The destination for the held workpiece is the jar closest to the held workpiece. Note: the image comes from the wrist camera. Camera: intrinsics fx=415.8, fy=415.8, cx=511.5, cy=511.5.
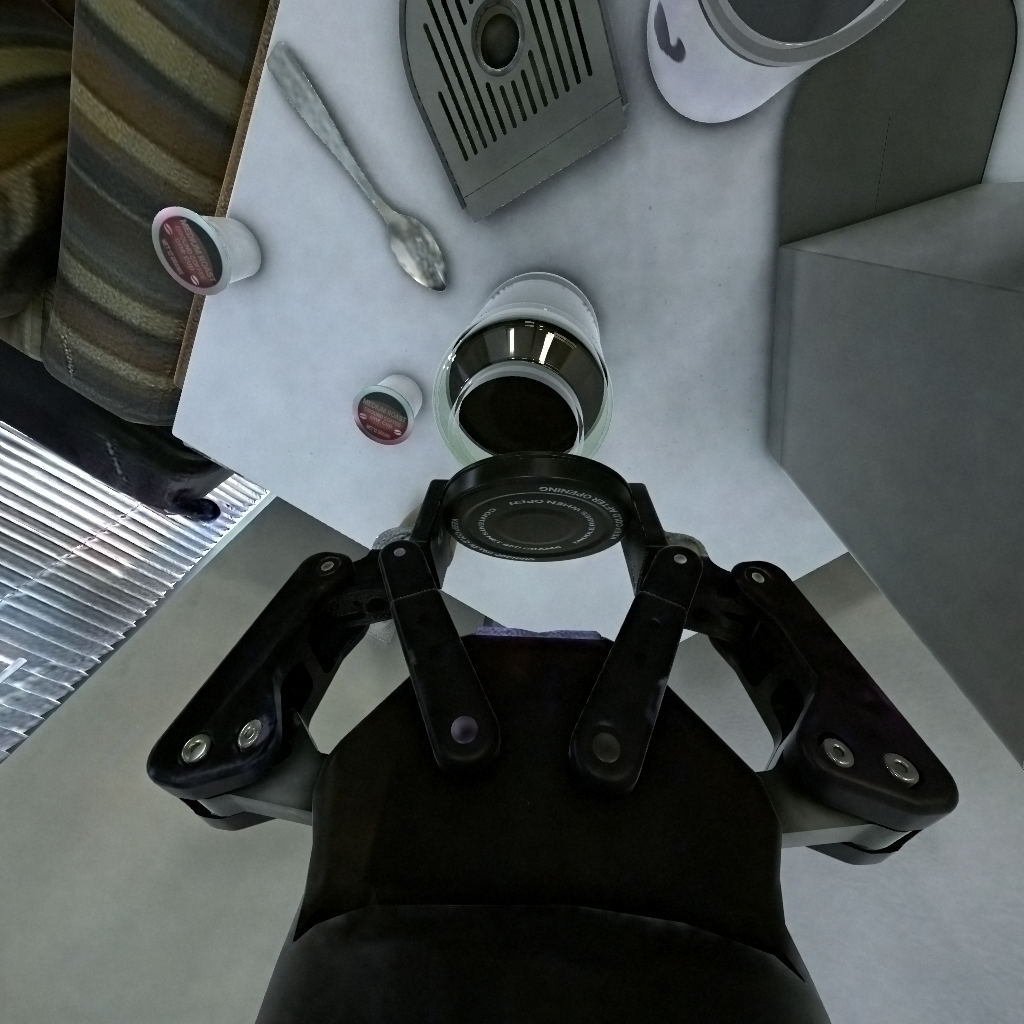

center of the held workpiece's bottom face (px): (536, 505)
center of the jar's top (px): (514, 439)
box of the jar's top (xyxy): [447, 370, 584, 496]
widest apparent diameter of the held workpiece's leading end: 189 px
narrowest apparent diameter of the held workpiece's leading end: 92 px
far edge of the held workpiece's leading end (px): (523, 541)
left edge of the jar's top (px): (446, 428)
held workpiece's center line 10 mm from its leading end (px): (536, 530)
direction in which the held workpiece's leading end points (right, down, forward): [0.03, -0.89, 0.46]
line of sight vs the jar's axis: 27°
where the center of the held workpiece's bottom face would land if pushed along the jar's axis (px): (541, 450)
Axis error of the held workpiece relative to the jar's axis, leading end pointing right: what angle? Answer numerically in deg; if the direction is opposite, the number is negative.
-6
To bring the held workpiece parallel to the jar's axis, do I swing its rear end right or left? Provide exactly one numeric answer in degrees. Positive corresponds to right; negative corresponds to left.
-6
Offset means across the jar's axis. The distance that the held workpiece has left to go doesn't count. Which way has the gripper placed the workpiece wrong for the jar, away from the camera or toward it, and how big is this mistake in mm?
Away from the camera, 3.4 mm.
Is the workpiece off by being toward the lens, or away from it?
Away from the lens, 3.4 mm.
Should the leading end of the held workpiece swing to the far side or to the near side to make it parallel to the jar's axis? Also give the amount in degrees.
26° to the far side
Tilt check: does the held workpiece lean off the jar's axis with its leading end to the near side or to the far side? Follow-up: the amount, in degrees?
26° to the near side
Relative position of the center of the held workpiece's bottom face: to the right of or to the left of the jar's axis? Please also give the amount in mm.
12.5 mm right
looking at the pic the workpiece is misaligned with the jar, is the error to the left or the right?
to the right
